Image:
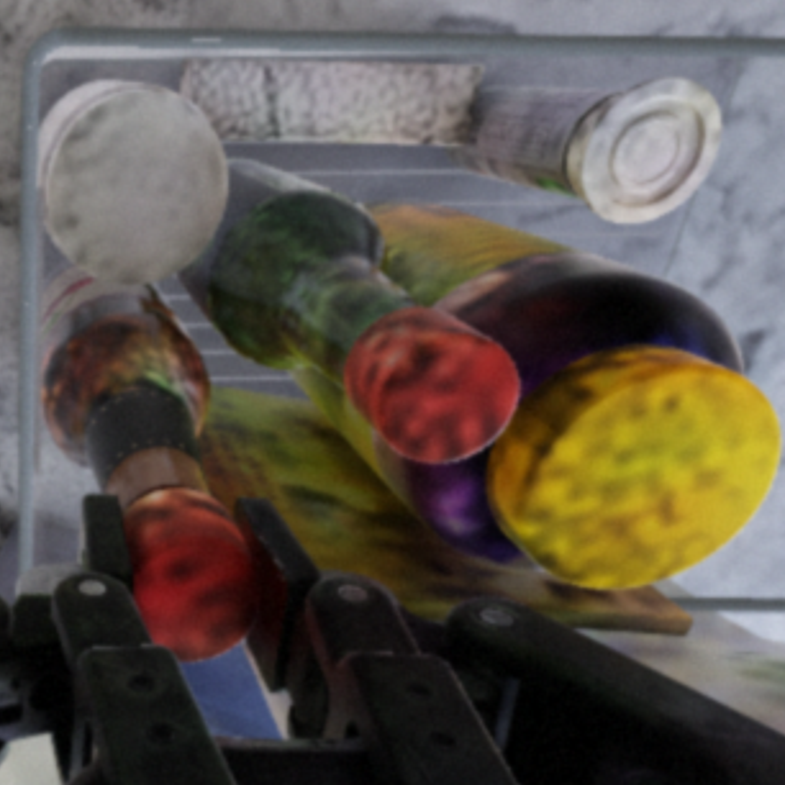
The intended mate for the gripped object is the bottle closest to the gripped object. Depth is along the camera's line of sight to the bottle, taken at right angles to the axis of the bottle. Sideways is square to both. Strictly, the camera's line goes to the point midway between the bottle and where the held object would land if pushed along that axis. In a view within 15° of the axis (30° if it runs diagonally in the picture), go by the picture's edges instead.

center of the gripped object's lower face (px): (173, 547)
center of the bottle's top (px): (168, 531)
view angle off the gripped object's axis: 28 degrees
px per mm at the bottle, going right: 5.0
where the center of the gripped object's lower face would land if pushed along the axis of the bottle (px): (167, 532)
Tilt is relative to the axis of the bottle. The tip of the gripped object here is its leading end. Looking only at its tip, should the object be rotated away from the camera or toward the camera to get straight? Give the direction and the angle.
Toward the camera, 4°
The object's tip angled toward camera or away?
away
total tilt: 4 degrees
